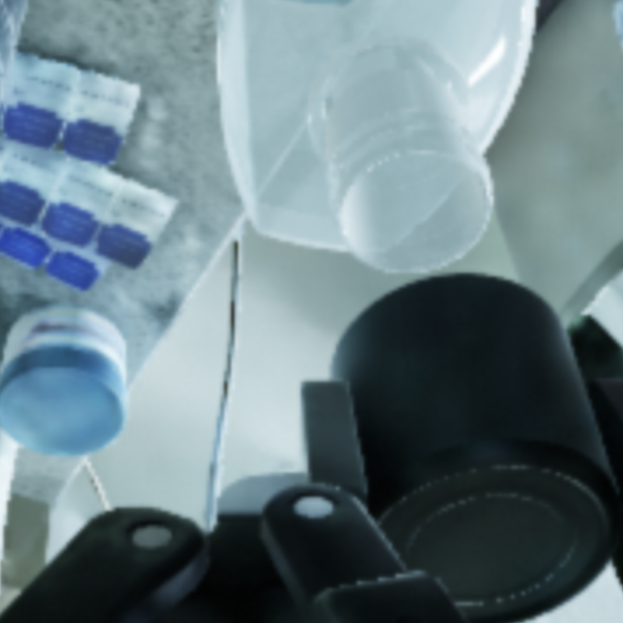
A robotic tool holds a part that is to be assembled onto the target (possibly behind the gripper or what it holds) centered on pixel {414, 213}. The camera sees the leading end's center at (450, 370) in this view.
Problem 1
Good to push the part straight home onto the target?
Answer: No. Swing the part's back end 6 degrees away from the camera, pivoting on its leading end. Shift the part 11 mm away from the camera. Then slide it straight on.
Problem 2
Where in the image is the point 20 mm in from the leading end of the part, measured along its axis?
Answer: (467, 452)
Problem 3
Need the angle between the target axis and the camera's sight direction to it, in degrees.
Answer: 38
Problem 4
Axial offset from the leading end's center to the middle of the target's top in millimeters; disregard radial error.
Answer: 58 mm
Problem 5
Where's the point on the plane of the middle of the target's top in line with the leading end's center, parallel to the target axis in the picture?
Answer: (402, 175)
